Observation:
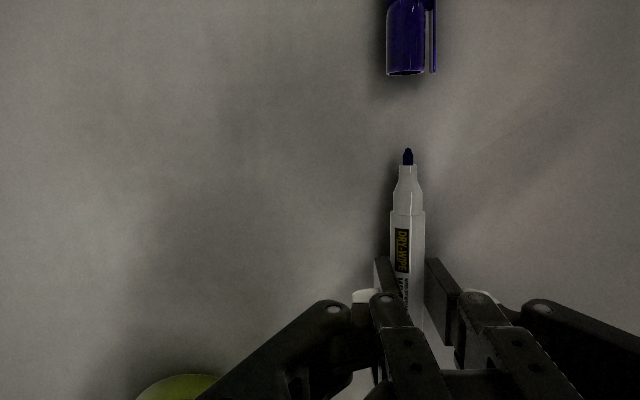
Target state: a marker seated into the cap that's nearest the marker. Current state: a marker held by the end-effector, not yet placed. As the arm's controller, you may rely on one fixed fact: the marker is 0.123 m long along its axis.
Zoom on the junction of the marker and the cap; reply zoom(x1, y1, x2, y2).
zoom(330, 40, 500, 210)
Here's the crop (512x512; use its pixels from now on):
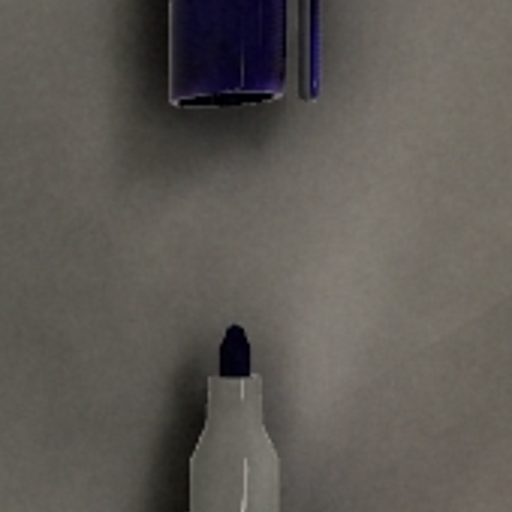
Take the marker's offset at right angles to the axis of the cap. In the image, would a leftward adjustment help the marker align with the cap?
Yes
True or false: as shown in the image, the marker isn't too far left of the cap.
True
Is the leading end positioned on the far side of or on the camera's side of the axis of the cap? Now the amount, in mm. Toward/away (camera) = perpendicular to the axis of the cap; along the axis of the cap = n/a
Can't tell exactly from this view: probably between 7.0 mm to the camera's side and 6.0 mm to the far side. A closer look or another angle would help.
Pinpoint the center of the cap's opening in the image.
(225, 99)
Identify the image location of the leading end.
(235, 323)
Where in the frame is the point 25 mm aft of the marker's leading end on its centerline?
(233, 495)
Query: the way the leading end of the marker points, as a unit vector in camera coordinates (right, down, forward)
[-0.04, -0.98, -0.19]
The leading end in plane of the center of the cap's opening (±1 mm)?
no
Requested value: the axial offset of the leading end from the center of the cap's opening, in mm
30.6 mm
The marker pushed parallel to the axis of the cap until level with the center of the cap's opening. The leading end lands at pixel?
(239, 97)
